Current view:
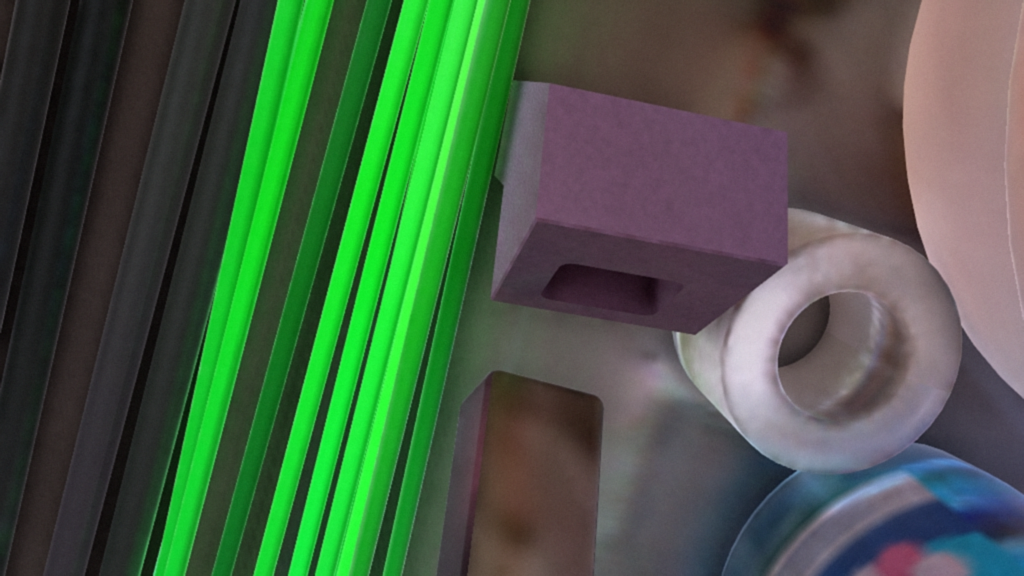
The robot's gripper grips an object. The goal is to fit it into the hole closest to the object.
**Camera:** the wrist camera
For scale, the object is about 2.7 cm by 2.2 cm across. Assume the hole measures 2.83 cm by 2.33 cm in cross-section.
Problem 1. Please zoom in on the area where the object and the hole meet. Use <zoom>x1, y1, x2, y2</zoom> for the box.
<zoom>230, 126, 680, 576</zoom>
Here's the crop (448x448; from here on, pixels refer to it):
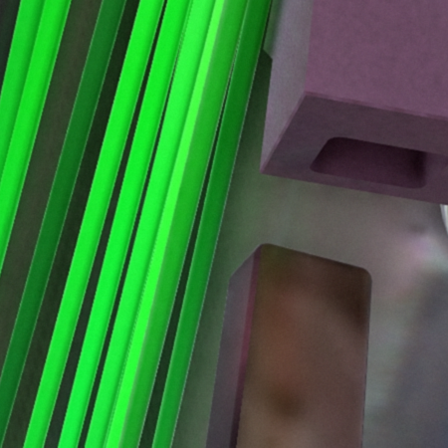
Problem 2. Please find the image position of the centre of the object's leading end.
(300, 268)
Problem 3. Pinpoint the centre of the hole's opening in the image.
(378, 164)
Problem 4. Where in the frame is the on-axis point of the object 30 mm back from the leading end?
(286, 403)
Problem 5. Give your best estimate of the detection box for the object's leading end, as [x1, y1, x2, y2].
[229, 236, 374, 297]
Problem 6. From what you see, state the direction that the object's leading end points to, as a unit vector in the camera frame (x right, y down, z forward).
[0.10, -0.86, 0.50]
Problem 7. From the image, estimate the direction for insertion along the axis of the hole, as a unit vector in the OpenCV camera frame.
[0.10, -0.93, 0.36]
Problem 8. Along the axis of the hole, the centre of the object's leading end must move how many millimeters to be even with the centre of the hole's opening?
25.8 mm
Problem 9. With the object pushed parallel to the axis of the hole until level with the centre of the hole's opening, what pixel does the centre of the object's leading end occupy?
(310, 160)
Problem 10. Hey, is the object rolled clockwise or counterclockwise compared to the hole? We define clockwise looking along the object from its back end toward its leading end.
Clockwise
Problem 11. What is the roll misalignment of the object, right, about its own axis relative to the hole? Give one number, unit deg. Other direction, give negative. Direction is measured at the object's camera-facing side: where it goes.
8
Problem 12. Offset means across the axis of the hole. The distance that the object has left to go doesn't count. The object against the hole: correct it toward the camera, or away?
toward the camera
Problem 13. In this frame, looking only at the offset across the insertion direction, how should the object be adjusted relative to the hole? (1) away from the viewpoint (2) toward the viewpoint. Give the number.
2
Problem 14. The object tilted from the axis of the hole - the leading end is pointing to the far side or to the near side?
Far side
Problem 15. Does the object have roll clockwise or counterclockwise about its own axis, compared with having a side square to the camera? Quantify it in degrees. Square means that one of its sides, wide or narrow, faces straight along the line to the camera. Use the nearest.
Clockwise, 20 degrees
